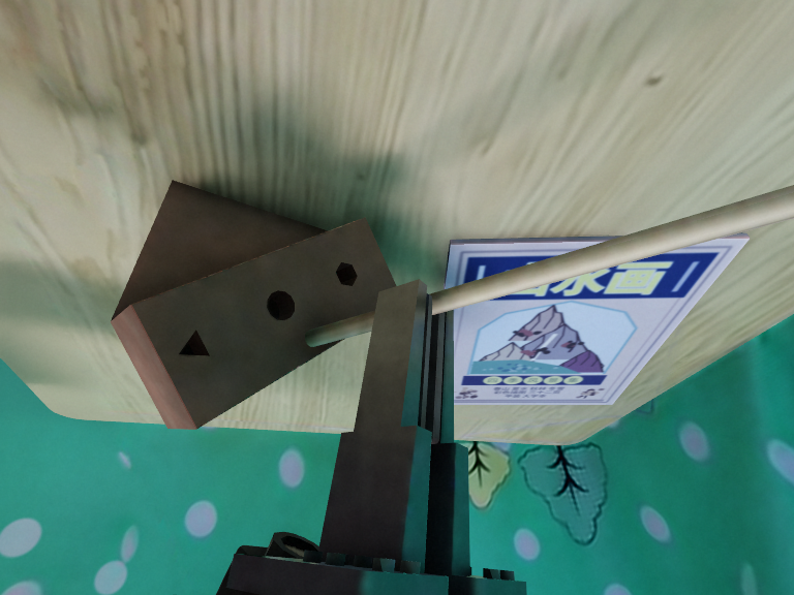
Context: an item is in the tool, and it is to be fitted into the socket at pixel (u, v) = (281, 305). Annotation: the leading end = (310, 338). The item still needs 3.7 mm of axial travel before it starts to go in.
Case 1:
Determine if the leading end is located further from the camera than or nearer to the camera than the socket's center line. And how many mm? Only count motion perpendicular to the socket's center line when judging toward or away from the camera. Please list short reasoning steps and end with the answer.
Leading end at (310, 338), socket at (281, 305)
Gap along the axis ≈ 3.7 mm
Pushed straight in, it lands at (304, 340)
Its miss has a component of 11.4 px further from the camera
Scale that way ≈ 2.41 px/mm
Offset = 11.4 / 2.41 = 4.7 mm
=> 4.7 mm further
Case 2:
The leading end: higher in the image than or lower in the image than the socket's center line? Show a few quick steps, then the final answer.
Leading end at (310, 338), socket at (281, 305)
Gap along the axis ≈ 3.7 mm
Pushed straight in, it lands at (304, 340)
Its miss has a component of 40.4 px toward the bottom of the picture
Scale that way ≈ 2.71 px/mm
Offset = 40.4 / 2.71 = 14.9 mm
=> lower
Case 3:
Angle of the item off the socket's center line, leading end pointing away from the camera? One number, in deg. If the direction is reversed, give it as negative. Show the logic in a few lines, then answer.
If it were straight, the item would be seen about 31° from end-on
It's seen about 44° from end-on
Its back end leans 44 - 31 = 13° further from the camera, so its leading end points nearer to the camera
=> -13
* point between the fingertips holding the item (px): (416, 302)
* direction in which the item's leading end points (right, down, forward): [-0.79, 0.25, 0.56]
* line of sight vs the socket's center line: 29°
